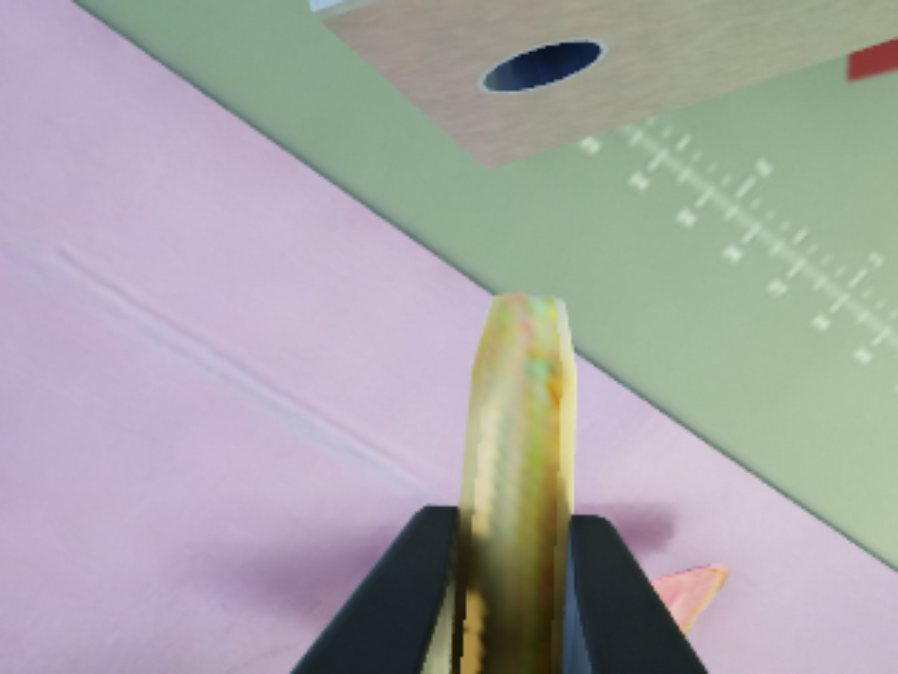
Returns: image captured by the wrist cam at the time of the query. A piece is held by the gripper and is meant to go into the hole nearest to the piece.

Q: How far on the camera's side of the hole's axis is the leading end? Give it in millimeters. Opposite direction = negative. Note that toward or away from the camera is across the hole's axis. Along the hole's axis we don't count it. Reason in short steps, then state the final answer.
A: Leading end at x=528, y=289, hole at x=542, y=67
Gap along the axis ≈ 17.9 mm
Pushed straight in, it lands at x=470, y=85
Its miss has a component of 2.6 px nearer to the camera
Scale that way ≈ 3.48 px/mm
Offset = 2.6 / 3.48 = 0.7 mm
Answer: 0.7
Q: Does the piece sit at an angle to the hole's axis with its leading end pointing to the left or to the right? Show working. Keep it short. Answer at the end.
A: Leading end at x=528, y=289
20 mm back along its center line: x=513, y=539
If it were straight, that would be at x=597, y=530
The difference has a component of 83.1 px to the left
At about 12.61 px/mm, that's 83.1 / 12.61 = 6.6 mm
Its rear end leans asin(6.6 / 20) = 19° that way, so its leading end points to the right
Answer: Right
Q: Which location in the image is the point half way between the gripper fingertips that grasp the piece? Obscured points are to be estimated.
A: x=510, y=569
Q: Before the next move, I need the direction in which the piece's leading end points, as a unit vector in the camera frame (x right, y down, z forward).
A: [0.06, -0.99, 0.16]
